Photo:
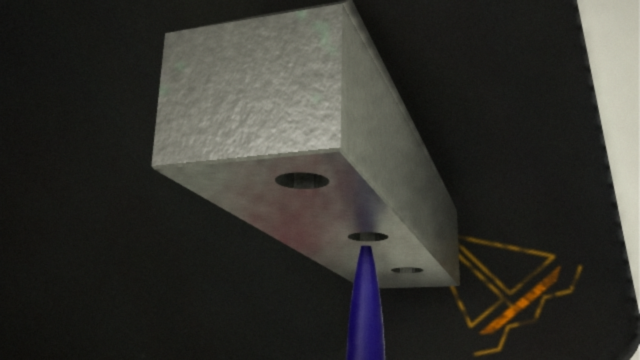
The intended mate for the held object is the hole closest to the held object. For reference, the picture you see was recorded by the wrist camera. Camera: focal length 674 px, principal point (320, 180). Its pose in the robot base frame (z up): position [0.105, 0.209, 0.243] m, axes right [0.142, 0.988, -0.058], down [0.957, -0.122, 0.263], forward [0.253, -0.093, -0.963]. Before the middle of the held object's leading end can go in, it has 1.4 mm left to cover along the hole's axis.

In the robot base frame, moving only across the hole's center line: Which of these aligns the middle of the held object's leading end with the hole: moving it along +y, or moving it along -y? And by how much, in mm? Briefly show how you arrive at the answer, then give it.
Move right ≈ 0.5 mm, along [0.13, 0.99, 0.01]
Move farther from the camera ≈ -3.6 mm, along [0.54, -0.06, -0.84]
y: 0.5 × 0.99 + -3.6 × -0.06 = 0.7 mm
So: 0.7 mm +y
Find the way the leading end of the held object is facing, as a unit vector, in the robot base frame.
[-0.90, 0.12, -0.42]
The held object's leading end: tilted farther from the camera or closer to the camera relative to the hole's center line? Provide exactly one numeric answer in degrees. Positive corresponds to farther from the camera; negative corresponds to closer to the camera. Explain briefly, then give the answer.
If it were straight, the held object would be seen about 78° from end-on
It's seen about 86° from end-on
Its back end leans 86 - 78 = 8° farther from the camera, so its leading end points closer to the camera
So: -8
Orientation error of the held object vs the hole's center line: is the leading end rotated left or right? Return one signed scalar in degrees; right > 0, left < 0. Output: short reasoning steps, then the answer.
Leading end at (366, 245)
20 mm back along its center line: (365, 330)
If it were straight, that would be at (366, 329)
The difference has a component of 0.3 px left
At about 4.25 px/mm, that's 0.3 / 4.25 = 0.1 mm
Its back end leans asin(0.1 / 20) = 0° that way
So: 0
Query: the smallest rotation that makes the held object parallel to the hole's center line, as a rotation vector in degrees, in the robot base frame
[-1, -8, 0]
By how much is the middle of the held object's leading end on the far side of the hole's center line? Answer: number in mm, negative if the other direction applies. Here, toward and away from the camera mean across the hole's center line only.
3.6
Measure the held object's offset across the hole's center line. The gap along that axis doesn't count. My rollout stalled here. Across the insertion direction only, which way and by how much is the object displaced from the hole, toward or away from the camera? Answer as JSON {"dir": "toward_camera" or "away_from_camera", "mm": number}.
{"dir": "away_from_camera", "mm": 3.6}
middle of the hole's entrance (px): (368, 236)
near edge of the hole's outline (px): (368, 232)
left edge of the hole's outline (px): (347, 236)
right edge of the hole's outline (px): (388, 237)
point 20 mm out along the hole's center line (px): (368, 322)
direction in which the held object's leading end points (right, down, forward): [0.02, -0.99, 0.17]
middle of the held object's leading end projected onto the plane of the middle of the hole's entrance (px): (366, 240)
